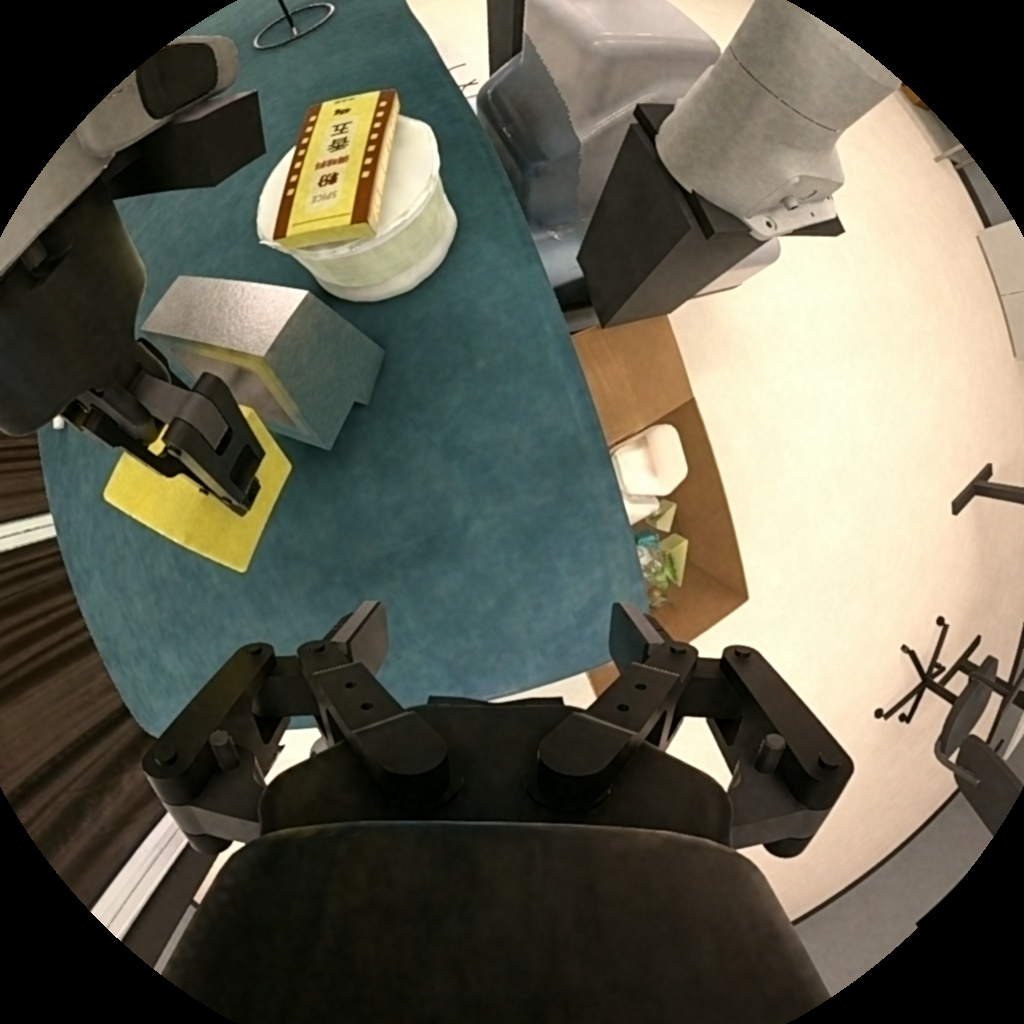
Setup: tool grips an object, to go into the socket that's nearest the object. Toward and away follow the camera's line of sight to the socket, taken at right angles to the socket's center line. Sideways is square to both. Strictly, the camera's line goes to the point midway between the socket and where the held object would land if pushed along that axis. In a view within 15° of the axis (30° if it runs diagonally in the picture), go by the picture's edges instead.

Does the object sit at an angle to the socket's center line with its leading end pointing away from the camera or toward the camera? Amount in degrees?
4° away

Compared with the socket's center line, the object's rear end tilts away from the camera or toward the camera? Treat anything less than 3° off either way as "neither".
Toward

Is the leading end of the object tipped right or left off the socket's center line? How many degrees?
4° right
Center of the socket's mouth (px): (233, 388)
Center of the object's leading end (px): (231, 424)
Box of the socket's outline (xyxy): [166, 346, 300, 429]
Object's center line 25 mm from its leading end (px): (210, 461)
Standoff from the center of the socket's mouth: 20 mm
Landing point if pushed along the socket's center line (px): (247, 394)
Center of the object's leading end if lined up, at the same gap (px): (217, 418)
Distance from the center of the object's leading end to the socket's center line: 10 mm
